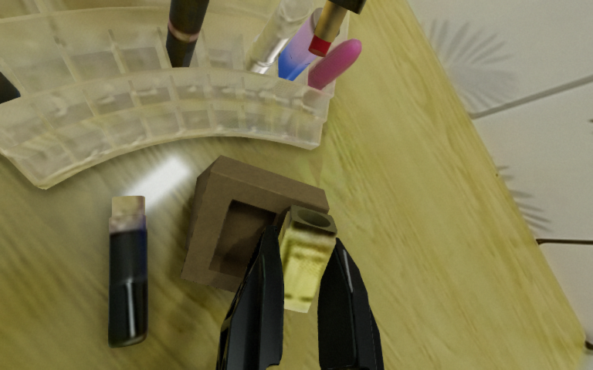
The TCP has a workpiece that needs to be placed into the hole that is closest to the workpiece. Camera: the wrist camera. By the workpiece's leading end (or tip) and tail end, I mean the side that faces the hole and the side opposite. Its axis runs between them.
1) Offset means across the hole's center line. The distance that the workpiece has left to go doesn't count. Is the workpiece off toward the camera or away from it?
toward

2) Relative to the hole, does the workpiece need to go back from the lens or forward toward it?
Back from the lens, 3.3 mm.

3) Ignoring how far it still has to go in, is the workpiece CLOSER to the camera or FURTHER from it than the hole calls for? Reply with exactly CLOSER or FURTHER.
CLOSER

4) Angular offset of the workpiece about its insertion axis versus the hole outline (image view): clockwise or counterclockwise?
counterclockwise

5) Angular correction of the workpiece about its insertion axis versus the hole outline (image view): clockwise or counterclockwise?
clockwise

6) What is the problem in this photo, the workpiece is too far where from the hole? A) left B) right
B

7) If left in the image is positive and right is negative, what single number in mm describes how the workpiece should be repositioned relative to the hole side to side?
+26.8 mm

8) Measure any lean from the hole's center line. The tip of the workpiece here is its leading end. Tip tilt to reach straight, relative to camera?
6° toward the camera.

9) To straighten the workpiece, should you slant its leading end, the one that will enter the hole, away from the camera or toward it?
toward

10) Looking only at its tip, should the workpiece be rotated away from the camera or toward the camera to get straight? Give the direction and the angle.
Toward the camera, 6°
